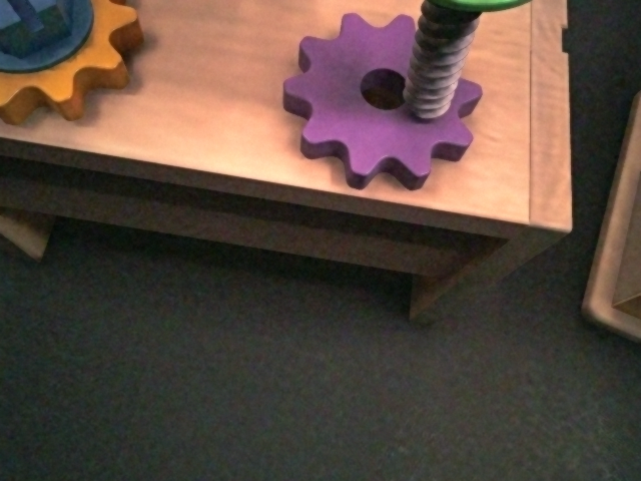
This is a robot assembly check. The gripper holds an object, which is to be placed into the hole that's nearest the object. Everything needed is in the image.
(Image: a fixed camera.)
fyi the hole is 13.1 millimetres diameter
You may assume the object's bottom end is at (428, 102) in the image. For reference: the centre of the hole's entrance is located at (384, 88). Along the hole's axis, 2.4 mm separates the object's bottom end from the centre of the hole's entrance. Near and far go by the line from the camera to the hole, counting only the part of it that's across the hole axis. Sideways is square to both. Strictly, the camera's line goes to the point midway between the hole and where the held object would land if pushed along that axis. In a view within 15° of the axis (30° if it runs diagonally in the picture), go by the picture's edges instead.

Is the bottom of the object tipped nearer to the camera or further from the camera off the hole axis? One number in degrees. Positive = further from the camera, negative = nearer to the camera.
-1
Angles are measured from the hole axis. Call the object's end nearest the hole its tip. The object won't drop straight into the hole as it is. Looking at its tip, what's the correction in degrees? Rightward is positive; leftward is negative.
-5°
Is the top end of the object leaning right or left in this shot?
Left.
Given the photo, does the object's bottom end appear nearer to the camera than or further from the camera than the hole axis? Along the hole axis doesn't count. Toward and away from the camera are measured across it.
nearer
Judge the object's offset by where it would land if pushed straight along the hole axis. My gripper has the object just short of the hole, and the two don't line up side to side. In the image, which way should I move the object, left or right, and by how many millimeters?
Left, 12 mm
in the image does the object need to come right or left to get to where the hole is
left
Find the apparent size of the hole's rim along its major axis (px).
49 px
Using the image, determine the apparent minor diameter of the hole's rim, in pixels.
40 px
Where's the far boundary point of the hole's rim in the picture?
(392, 69)
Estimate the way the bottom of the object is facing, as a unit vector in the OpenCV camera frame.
[0.00, 0.39, 0.92]
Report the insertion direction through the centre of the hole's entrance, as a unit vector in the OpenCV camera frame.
[-0.08, 0.35, 0.93]
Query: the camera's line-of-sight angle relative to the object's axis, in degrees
38 degrees
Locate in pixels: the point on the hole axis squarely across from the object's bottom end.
(386, 83)
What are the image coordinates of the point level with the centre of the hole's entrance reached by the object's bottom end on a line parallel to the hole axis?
(426, 107)
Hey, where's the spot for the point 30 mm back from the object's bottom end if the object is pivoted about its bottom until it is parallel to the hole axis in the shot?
(466, 18)
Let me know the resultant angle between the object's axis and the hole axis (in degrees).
5 degrees
